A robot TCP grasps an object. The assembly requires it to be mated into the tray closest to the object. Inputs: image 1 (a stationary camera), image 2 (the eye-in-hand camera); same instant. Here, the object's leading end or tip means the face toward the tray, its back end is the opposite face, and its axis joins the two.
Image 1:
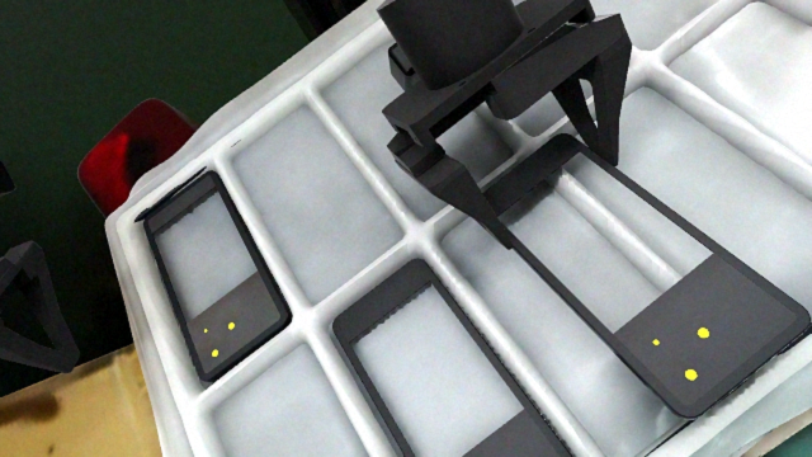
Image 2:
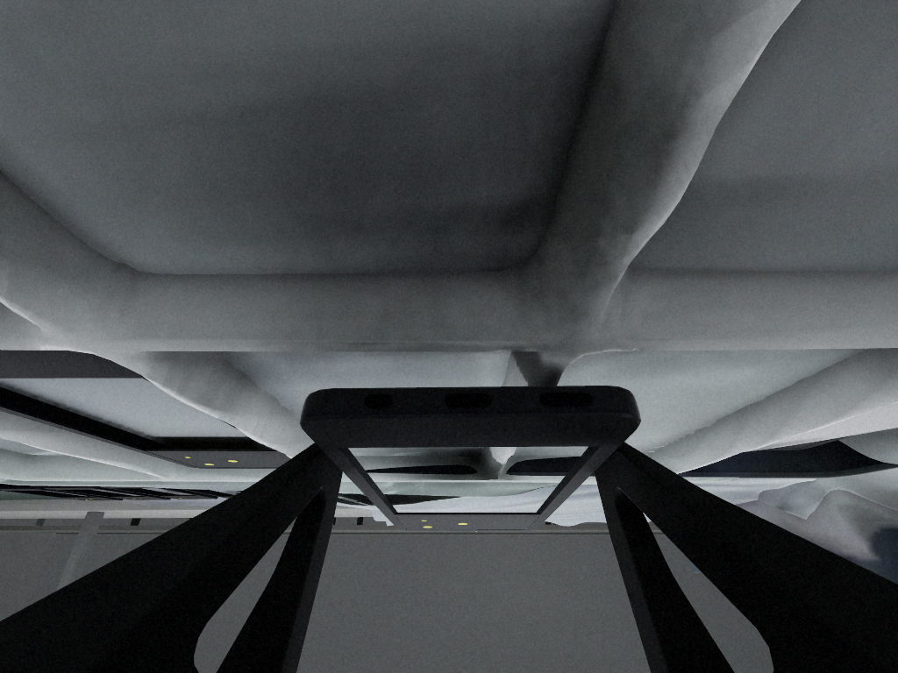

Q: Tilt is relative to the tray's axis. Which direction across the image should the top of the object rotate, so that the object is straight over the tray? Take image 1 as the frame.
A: Right
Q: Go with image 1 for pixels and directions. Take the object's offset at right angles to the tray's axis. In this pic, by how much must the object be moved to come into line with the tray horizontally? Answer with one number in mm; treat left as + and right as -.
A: +23.0 mm
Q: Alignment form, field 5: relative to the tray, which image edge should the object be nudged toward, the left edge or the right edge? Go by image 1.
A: Left edge
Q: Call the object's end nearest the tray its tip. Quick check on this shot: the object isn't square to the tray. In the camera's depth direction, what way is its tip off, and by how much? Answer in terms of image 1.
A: Toward the camera, 4°
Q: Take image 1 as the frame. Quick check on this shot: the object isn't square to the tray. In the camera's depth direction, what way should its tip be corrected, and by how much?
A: Away from the camera, 4°
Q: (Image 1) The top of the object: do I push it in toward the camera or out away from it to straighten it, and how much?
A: In toward the camera, 4 degrees
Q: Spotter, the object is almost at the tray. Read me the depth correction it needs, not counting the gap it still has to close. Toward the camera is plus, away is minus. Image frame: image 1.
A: +19.1 mm
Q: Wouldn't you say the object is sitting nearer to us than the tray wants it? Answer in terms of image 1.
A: No
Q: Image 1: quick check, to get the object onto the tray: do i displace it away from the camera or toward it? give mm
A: toward the camera, 19.1 mm
